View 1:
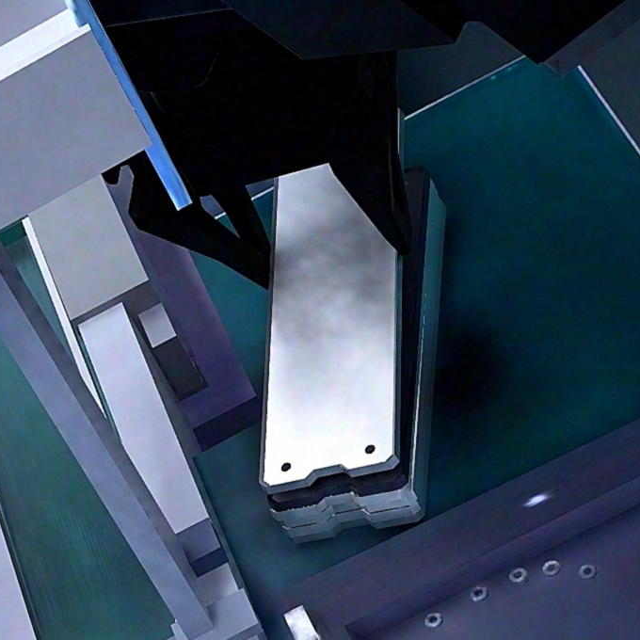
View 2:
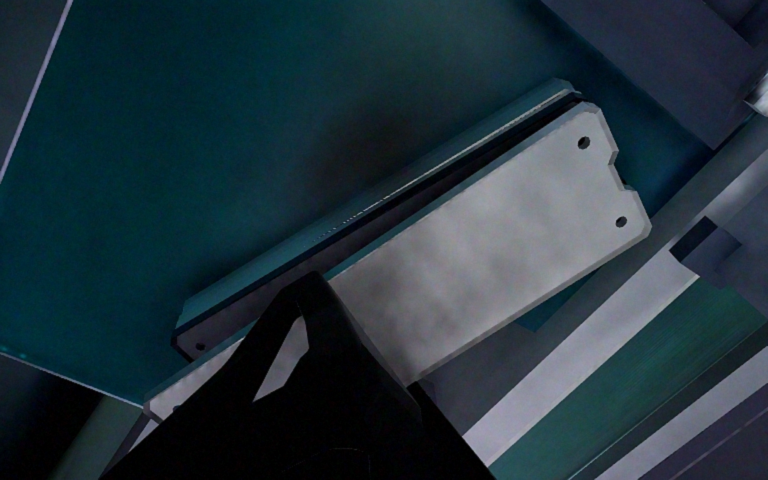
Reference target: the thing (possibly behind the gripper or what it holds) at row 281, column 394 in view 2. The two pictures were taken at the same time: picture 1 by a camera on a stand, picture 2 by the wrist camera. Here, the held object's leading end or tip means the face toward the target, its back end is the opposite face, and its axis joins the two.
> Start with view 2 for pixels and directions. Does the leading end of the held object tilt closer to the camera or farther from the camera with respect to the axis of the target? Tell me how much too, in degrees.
2° farther
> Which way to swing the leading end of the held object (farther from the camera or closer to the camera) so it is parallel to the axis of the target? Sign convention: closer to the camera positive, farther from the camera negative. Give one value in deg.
2
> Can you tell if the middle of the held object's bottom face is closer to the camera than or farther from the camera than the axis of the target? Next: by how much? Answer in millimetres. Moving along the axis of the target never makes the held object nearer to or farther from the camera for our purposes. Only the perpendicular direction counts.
0.8 mm closer
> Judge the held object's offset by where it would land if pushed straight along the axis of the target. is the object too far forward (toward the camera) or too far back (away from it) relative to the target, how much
too far forward, 0.8 mm
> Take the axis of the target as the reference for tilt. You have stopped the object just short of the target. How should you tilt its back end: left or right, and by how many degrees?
Left, 8°
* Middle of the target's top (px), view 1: (351, 328)
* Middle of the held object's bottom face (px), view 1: (336, 295)
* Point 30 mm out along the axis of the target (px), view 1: (323, 272)
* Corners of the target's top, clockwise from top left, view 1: (303, 193), (428, 164), (405, 481), (266, 507)
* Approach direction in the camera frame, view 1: [0.39, 0.67, 0.64]
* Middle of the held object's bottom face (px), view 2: (396, 311)
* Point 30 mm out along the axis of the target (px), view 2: (399, 337)
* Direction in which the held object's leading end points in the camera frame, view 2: [-0.18, -0.45, 0.87]
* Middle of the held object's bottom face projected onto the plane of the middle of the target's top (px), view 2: (393, 279)
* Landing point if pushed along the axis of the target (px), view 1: (353, 328)
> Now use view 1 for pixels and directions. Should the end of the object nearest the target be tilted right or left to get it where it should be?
left
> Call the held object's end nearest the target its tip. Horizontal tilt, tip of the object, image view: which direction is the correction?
Left
